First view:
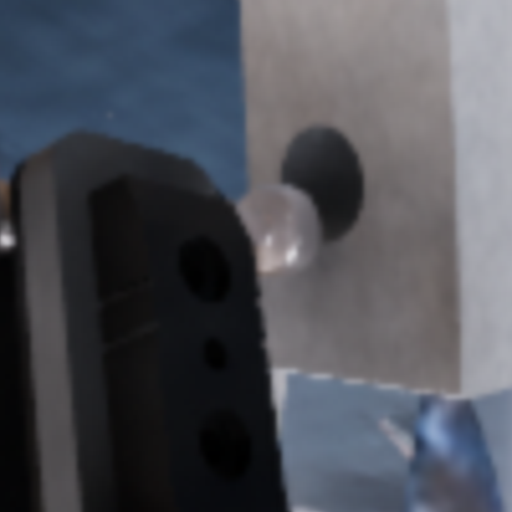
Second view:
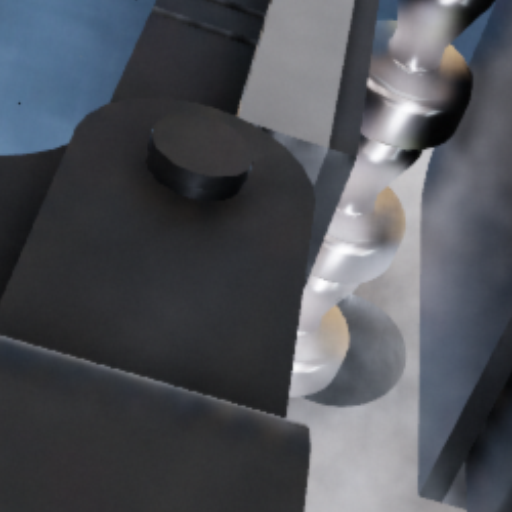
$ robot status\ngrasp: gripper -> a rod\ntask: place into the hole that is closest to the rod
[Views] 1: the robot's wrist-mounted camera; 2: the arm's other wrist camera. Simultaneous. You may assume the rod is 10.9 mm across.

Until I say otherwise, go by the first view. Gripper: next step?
Swing the rod's back end 6° toward the bottom of the picture and 7° further from the camera, pivoting on its leading end. Move the rod 5 mm toward the top of the picture and 4 mm nearer to the camera. Then push it straight in.
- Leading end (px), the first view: [287, 231]
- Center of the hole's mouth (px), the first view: [320, 184]
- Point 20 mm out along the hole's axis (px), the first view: [192, 195]
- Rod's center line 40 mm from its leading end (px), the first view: [29, 219]
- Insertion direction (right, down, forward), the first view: [0.79, -0.07, 0.61]
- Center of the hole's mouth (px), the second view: [334, 346]
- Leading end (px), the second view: [281, 353]
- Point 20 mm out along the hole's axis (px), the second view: [369, 207]
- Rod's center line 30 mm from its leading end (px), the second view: [384, 119]
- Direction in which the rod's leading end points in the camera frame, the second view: [-0.29, 0.69, 0.66]
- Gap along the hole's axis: 3 mm
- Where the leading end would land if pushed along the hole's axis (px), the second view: [278, 370]
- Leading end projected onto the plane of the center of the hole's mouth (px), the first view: [303, 229]
